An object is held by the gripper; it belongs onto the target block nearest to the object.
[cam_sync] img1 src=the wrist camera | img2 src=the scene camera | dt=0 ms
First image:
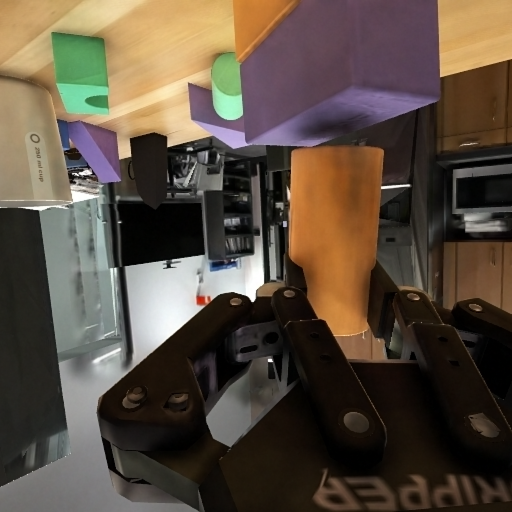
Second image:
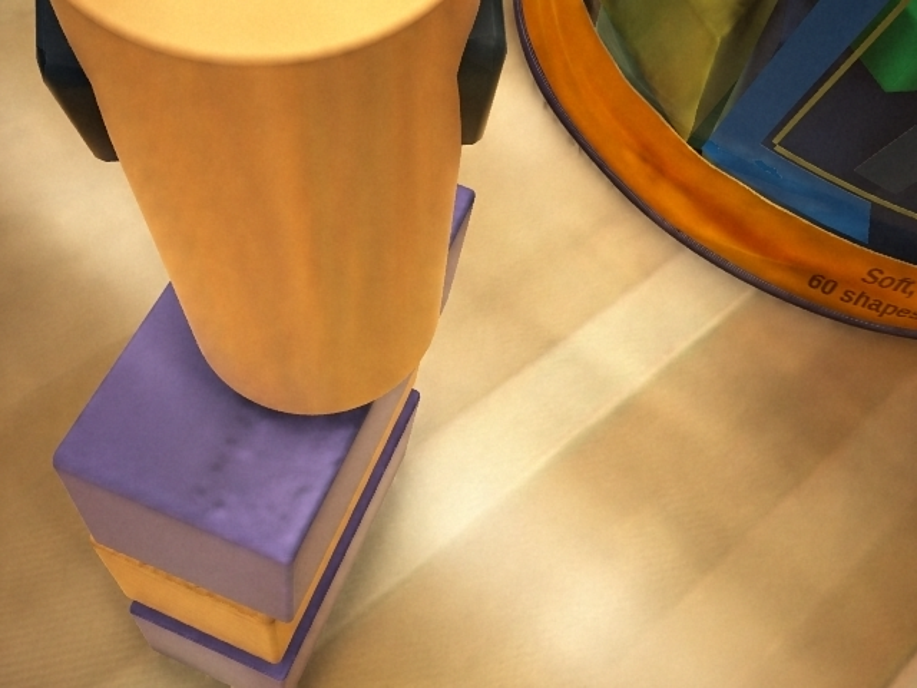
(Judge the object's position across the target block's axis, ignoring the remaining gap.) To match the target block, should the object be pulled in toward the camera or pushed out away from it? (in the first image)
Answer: Pulled in
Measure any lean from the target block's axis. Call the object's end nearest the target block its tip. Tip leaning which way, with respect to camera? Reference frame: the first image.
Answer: Toward the camera.
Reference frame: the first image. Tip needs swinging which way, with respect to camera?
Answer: Away from the camera.
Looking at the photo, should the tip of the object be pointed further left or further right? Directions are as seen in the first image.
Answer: It should be pointed further left.
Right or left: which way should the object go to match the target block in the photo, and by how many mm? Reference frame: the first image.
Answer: Left, 3.7 mm
